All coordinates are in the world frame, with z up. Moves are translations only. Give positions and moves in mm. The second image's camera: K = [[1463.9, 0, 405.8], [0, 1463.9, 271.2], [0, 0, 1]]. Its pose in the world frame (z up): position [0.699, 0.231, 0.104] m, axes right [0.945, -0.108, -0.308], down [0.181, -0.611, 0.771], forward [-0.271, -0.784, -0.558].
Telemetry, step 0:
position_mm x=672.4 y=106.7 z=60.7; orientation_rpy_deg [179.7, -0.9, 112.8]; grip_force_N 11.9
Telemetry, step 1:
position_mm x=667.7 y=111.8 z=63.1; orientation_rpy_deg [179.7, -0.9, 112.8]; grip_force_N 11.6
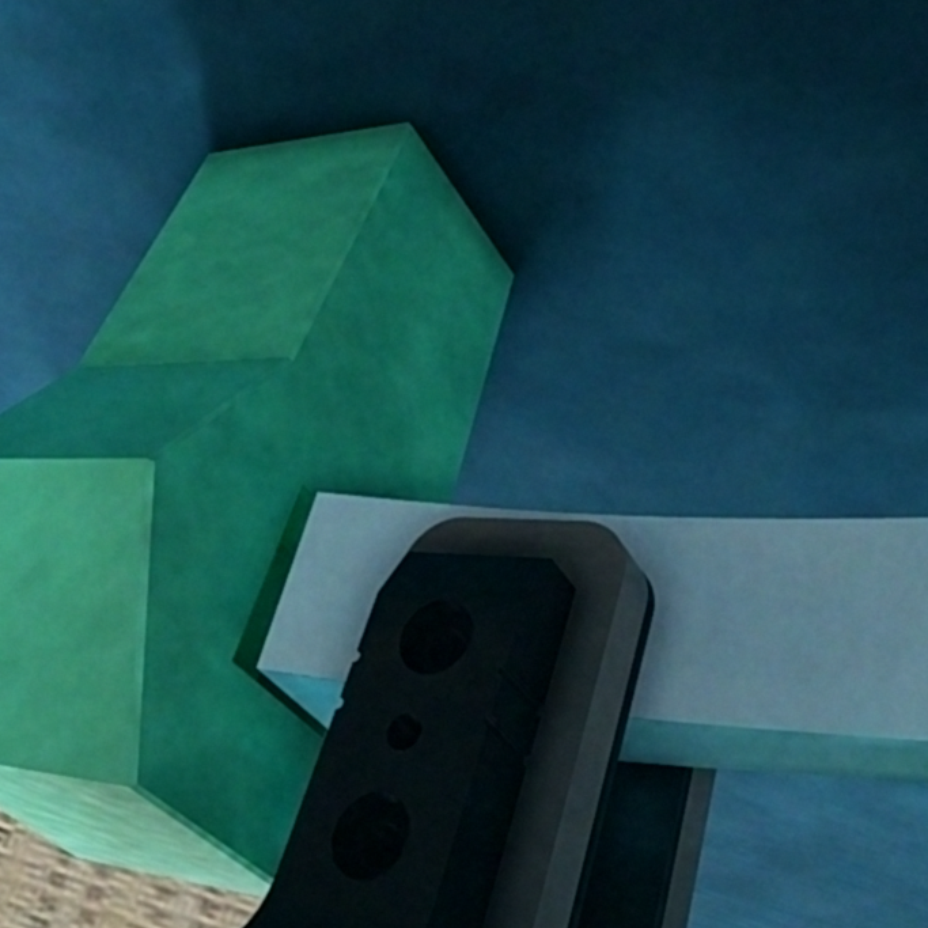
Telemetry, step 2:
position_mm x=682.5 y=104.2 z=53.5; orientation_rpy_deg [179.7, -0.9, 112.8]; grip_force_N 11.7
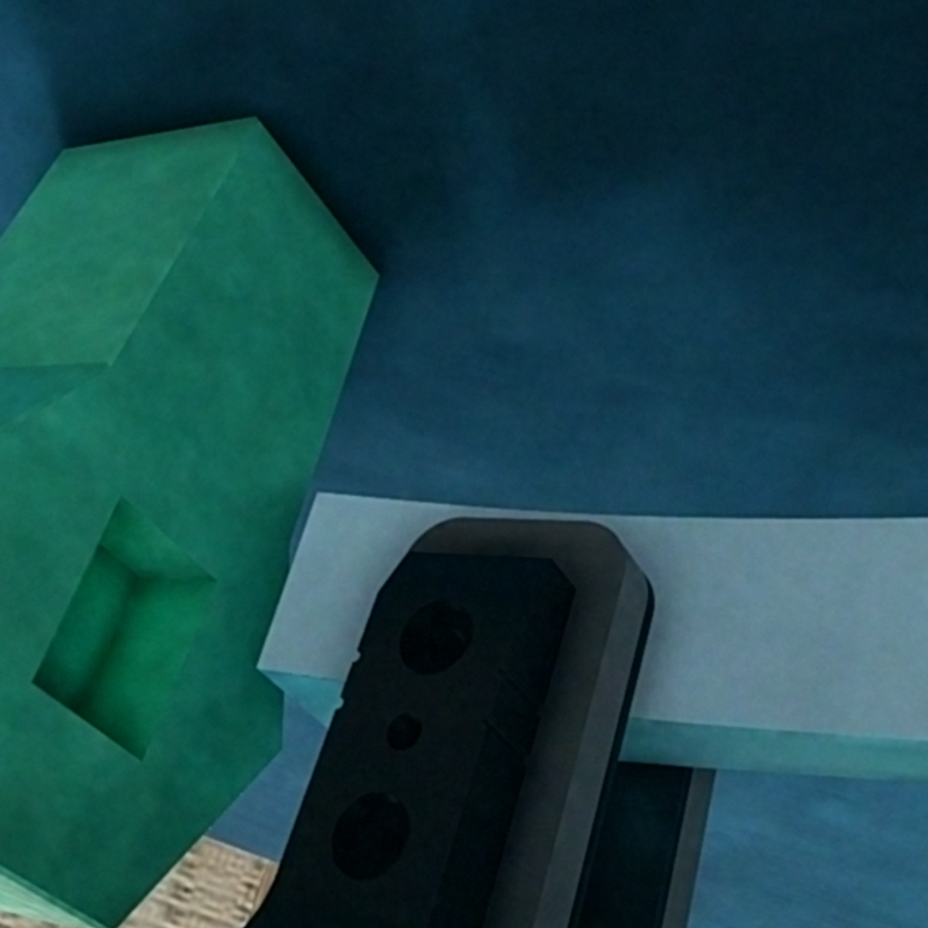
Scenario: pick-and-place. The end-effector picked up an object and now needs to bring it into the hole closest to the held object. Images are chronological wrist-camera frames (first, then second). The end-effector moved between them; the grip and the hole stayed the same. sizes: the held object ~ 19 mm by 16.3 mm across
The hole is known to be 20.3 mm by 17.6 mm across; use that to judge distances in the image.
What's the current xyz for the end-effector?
x=682.5 y=104.2 z=53.5
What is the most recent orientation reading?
[179.7, -0.9, 112.8]
